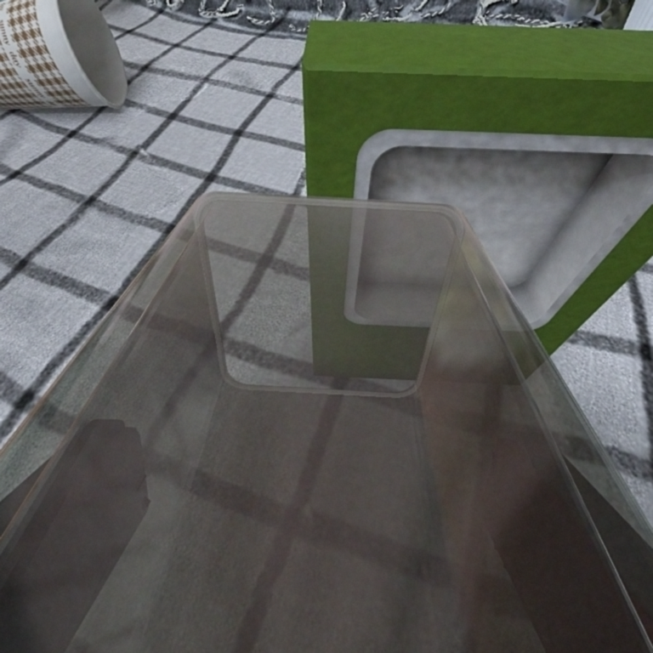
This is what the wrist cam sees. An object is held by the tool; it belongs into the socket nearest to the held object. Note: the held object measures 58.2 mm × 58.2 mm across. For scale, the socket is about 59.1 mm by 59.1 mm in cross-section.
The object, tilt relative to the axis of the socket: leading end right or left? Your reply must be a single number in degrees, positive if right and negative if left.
-5

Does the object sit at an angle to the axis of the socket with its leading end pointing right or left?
Left

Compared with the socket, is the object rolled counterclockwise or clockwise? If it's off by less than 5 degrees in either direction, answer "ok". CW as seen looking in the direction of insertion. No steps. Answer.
ok

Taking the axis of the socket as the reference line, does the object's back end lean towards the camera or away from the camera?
Towards

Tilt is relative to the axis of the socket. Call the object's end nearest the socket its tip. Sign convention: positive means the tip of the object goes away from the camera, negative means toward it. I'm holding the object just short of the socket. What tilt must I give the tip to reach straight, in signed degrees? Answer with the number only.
-18

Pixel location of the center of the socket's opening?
(473, 257)

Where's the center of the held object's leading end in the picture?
(324, 312)

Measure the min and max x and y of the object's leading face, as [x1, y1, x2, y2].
[188, 188, 473, 397]

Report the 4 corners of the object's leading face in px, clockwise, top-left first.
(188, 188), (473, 204), (417, 397), (223, 387)

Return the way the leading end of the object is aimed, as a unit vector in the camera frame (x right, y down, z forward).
[0.03, -0.60, 0.80]

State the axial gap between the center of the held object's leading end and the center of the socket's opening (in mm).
15.9 mm

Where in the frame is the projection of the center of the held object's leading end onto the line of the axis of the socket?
(485, 306)

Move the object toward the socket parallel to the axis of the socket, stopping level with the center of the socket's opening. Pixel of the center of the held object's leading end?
(327, 266)

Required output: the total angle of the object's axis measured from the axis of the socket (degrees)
18 degrees
